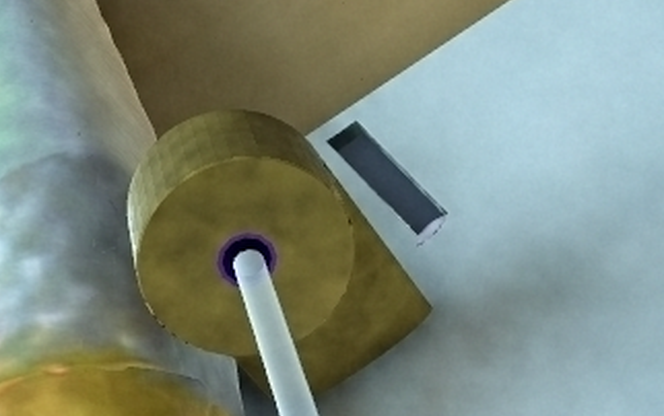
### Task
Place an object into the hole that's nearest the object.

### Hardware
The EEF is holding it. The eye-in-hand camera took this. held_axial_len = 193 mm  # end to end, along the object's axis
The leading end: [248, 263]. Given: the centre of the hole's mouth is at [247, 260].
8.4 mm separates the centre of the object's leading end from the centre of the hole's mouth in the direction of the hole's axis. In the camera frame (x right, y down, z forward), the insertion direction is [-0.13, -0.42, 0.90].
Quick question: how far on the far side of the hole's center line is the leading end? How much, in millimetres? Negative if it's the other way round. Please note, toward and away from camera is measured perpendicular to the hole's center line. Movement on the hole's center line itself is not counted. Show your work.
Leading end at [248, 263], hole at [247, 260]
Gap along the axis ≈ 8.4 mm
Pushed straight in, it lands at [242, 244]
Its miss has a component of 16.8 px closer to the camera
Scale that way ≈ 4.64 px/mm
Offset = 16.8 / 4.64 = 3.6 mm
Answer: -3.6

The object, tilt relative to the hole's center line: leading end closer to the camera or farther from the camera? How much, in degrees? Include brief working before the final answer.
If it were straight, the object would be seen about 27° from end-on
It's seen about 34° from end-on
Its rear end leans 34 - 27 = 7° farther from the camera, so its leading end points closer to the camera
Answer: 7 deg closer
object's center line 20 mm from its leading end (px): [268, 323]
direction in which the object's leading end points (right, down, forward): [-0.17, -0.51, 0.84]
